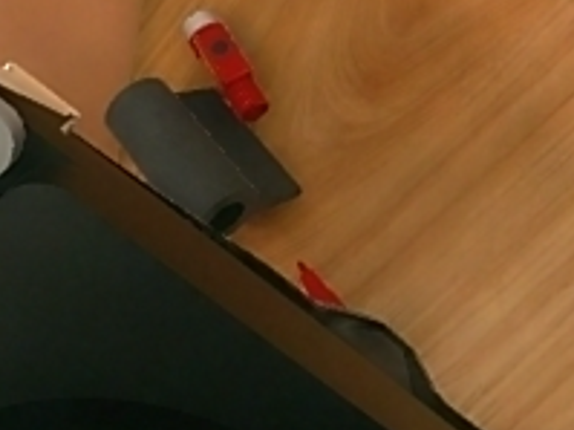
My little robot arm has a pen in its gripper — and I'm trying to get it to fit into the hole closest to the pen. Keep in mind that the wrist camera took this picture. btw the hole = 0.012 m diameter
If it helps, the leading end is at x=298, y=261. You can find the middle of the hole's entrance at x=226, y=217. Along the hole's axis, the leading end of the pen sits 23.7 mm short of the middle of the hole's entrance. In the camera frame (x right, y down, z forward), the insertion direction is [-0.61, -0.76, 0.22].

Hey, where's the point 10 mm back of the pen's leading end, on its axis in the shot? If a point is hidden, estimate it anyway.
x=316, y=288

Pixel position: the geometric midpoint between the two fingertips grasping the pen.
x=331, y=331

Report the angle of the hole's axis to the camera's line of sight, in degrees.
65 degrees

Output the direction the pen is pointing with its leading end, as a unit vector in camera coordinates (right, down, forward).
[-0.46, -0.76, 0.46]

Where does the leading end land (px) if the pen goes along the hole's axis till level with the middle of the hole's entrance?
x=246, y=197

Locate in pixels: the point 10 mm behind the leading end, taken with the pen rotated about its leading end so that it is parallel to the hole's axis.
x=322, y=289

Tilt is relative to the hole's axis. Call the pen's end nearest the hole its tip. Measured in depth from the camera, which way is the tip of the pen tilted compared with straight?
Away from the camera

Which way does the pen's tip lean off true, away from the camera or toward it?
Away
